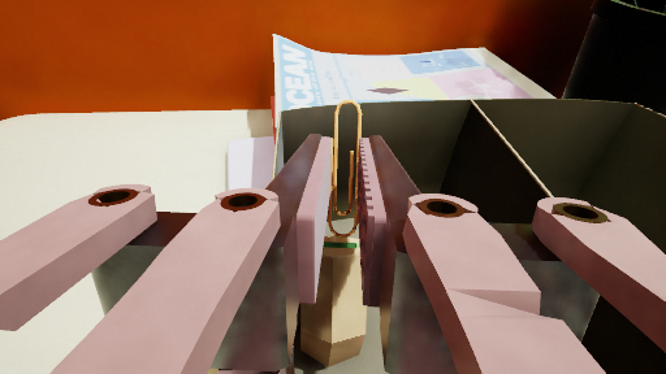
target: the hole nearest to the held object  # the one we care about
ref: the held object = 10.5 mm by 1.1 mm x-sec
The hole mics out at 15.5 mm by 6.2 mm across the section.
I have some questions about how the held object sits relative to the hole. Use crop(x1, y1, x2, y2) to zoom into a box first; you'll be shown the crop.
crop(260, 120, 410, 270)
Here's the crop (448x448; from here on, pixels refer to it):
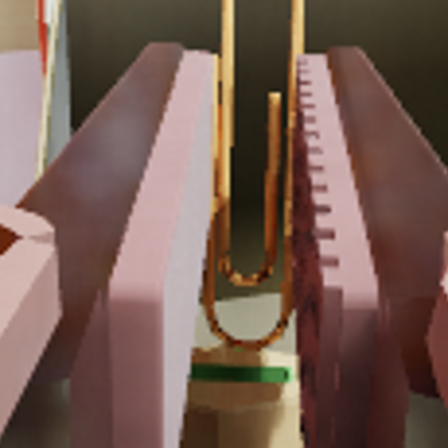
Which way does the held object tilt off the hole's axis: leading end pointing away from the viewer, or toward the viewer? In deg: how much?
away, 3°
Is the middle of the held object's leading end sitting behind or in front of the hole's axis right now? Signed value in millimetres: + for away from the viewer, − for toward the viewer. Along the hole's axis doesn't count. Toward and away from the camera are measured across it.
-2.3
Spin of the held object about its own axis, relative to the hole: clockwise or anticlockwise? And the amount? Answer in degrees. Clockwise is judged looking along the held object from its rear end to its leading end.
clockwise, 4°
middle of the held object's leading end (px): [246, 350]
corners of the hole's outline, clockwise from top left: [164, 363], [289, 367], [290, 383], [158, 378]
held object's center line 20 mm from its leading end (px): [250, 184]
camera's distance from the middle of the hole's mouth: 12.1 cm
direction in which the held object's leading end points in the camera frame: [-0.02, 0.98, 0.19]
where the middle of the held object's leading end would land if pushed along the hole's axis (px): [245, 379]
